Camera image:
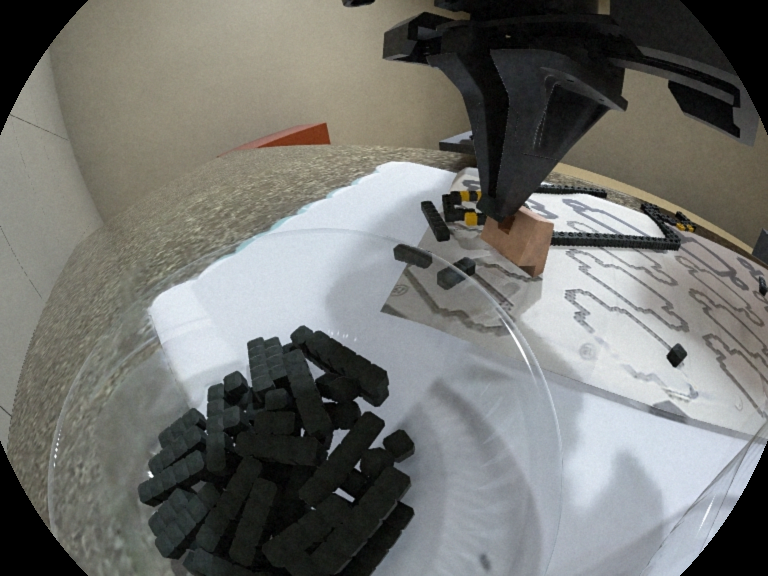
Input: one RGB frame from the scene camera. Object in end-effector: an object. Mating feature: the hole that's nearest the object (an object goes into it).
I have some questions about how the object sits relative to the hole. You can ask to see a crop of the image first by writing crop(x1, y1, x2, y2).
crop(460, 160, 560, 260)
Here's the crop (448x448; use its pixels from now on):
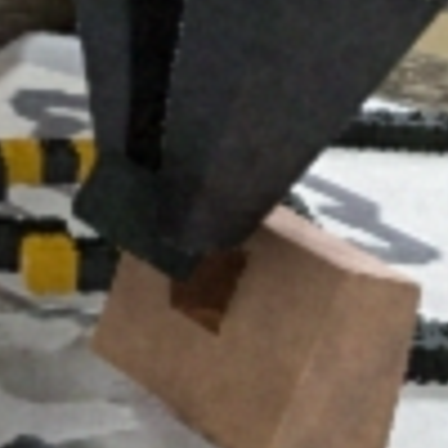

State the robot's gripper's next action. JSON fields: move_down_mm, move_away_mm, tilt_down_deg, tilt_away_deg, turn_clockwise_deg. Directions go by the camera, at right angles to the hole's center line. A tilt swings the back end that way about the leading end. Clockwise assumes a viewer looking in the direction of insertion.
{"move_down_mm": 3.7, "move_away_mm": -1.7, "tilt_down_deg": 15, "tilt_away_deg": 1, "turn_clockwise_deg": -3}

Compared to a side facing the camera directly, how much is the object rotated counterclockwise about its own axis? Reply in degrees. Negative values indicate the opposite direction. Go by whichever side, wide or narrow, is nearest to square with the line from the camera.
-1

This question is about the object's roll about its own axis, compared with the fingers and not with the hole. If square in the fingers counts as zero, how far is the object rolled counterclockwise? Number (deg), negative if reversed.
-1
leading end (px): (183, 240)
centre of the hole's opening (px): (204, 277)
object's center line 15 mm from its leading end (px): (105, 191)
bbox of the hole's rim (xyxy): [168, 225, 249, 333]
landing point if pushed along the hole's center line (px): (196, 242)
